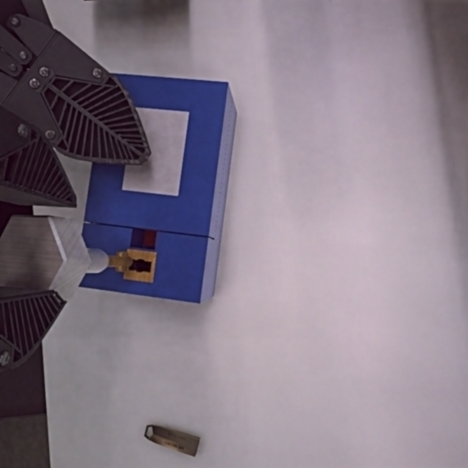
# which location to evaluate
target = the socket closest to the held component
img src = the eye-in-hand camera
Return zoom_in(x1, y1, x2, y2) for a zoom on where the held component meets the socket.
zoom_in(60, 210, 160, 310)
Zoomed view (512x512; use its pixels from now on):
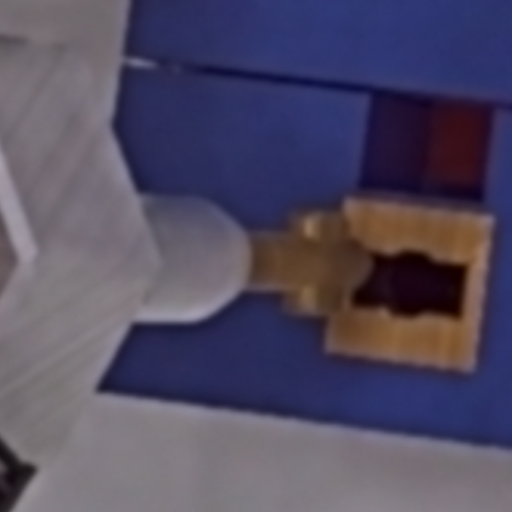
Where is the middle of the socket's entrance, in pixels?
[408, 283]
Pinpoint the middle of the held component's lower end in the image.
[361, 263]
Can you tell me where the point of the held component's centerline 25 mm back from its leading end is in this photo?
[216, 259]
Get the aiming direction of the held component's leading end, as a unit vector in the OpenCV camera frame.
[0.36, 0.08, 0.93]
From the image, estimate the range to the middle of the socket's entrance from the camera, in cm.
25.4 cm
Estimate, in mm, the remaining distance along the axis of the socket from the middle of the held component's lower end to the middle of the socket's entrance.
7.1 mm
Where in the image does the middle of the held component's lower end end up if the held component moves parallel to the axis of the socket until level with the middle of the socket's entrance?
[383, 263]
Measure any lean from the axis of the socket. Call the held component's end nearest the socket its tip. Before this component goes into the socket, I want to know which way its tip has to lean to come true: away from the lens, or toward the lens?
Away from the lens
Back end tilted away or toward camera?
away
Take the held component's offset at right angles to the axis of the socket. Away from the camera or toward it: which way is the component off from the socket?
away
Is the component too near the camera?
No
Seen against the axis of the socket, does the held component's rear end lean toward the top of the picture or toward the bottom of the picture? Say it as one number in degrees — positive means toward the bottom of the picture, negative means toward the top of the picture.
-1
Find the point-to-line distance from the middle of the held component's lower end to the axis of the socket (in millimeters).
3.7
